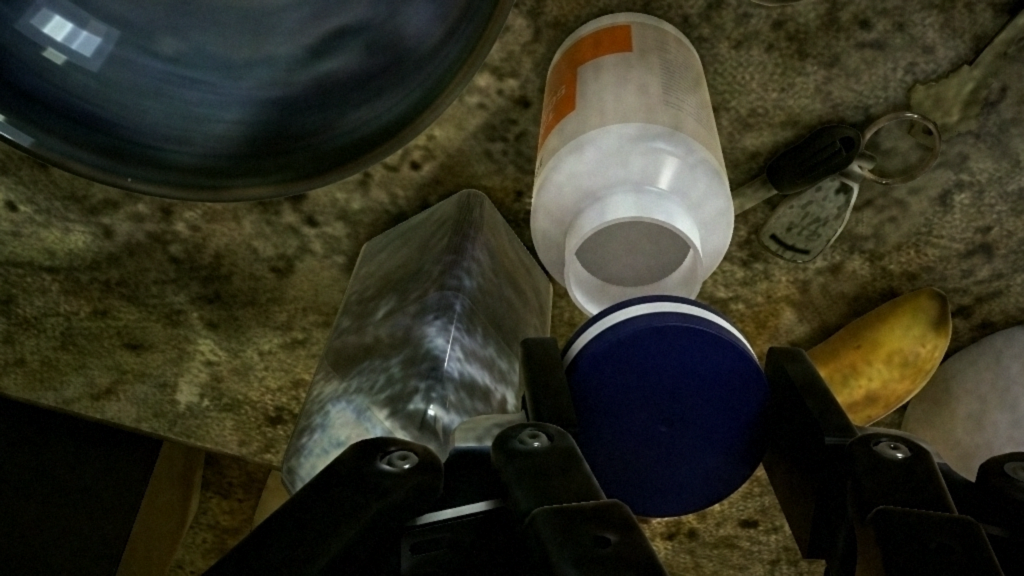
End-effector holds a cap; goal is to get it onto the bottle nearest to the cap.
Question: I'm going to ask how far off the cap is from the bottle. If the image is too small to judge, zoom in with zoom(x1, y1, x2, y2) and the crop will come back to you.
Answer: zoom(390, 86, 880, 576)
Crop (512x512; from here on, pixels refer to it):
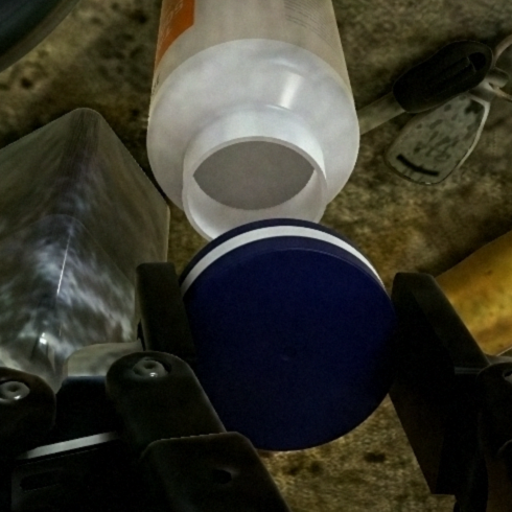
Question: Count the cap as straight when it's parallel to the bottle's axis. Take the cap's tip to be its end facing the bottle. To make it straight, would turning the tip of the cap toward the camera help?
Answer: Yes
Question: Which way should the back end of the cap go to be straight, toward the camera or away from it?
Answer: Away from the camera, by 17°.
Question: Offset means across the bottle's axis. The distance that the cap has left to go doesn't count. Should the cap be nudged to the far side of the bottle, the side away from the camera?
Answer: Yes
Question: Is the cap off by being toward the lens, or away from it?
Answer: Toward the lens, 0.7 mm.
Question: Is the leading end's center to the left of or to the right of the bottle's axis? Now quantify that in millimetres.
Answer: right, 2.9 mm
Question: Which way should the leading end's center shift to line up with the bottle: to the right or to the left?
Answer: left
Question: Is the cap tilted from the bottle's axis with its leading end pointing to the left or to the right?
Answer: left
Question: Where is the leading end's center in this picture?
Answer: (276, 320)
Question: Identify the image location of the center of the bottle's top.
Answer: (254, 197)
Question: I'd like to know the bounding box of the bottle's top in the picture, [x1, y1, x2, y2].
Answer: [181, 135, 328, 254]
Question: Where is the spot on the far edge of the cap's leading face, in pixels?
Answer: (285, 415)
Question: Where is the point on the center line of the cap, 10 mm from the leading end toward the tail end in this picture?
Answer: (284, 344)
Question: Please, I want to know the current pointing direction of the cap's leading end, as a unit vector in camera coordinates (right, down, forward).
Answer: [0.00, -0.32, 0.95]
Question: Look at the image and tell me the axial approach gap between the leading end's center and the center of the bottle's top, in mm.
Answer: 40.0 mm
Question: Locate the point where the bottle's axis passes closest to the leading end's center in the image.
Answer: (260, 323)
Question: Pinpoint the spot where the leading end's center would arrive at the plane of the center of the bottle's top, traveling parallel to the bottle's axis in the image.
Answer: (267, 194)
